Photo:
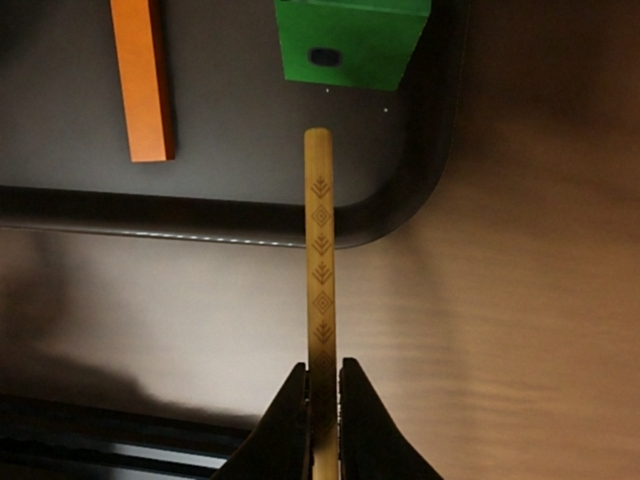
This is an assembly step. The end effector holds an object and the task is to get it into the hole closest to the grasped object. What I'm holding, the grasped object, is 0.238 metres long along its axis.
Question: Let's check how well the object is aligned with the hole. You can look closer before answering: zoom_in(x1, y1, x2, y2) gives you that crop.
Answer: zoom_in(160, 0, 470, 310)
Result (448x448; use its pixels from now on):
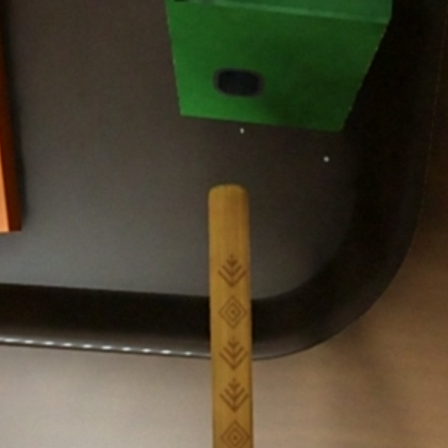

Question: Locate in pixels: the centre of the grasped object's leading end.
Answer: [228, 189]

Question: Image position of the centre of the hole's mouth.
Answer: [238, 83]

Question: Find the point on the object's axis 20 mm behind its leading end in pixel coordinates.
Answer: [230, 301]

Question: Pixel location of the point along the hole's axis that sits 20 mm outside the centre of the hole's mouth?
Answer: [227, 187]

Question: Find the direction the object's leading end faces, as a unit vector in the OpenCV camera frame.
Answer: [-0.02, -1.00, 0.09]

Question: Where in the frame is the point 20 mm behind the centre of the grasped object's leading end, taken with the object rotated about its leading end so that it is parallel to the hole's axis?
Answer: [216, 301]

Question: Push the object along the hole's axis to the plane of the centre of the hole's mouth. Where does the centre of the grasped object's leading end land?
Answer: [240, 74]

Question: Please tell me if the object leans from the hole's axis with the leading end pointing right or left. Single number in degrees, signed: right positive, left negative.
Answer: -7

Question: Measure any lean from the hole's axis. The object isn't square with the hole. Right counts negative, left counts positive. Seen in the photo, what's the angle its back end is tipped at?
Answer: -7°

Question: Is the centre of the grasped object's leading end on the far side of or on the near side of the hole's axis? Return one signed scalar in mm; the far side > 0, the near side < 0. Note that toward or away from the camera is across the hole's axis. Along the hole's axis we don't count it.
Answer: -2.9
